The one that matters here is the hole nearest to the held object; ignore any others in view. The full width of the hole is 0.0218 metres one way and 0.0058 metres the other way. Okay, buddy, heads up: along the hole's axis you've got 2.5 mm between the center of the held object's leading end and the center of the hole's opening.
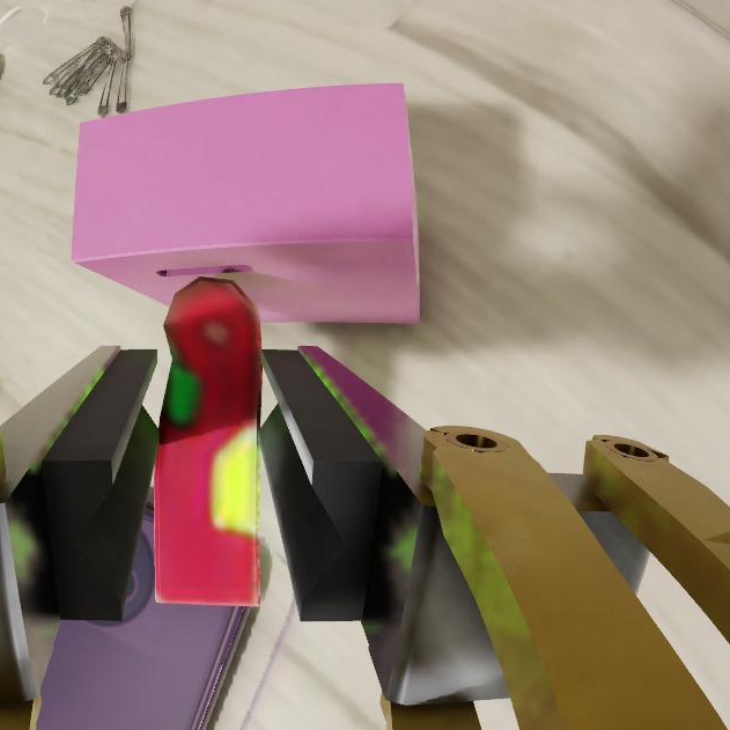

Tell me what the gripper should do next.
Tilt the held object's rear end 6.9° toward the camera, pivoting on its leading end. Twist it 18.3° counterclockwise, as seen from its rear end. Move the held object 1.9 mm left and 4.2 mm away from the camera. Then push it straight in.
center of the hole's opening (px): (203,270)
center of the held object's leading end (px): (212,277)
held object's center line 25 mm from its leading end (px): (212,395)
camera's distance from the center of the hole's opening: 14.0 cm
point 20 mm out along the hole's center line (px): (201,361)
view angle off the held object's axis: 82.8°
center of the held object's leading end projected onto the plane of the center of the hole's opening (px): (213,265)
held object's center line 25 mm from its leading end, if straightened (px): (210,395)
